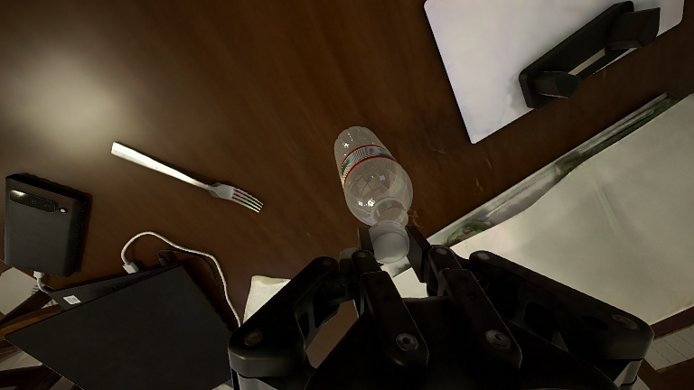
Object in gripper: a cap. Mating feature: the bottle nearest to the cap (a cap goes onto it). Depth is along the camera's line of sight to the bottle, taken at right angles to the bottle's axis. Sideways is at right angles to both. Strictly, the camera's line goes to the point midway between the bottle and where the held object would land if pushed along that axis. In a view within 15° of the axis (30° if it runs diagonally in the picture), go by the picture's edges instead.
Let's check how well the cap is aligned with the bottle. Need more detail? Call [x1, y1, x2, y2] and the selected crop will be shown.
[320, 160, 430, 270]
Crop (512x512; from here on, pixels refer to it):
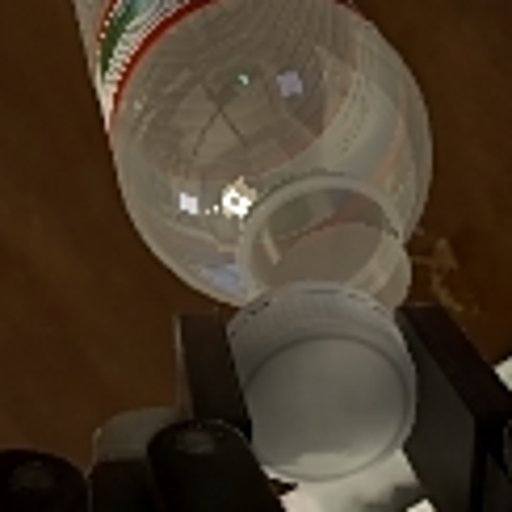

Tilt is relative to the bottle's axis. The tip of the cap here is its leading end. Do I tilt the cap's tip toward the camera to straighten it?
Yes.

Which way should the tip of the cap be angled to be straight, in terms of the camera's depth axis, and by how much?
Toward the camera, 9°
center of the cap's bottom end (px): (308, 365)
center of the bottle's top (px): (338, 286)
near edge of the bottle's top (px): (314, 230)
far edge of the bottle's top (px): (362, 339)
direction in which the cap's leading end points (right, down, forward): [-0.03, -0.36, 0.93]
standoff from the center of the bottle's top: 18.8 mm
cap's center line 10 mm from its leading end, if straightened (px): (327, 409)
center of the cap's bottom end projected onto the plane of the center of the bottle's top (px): (278, 292)
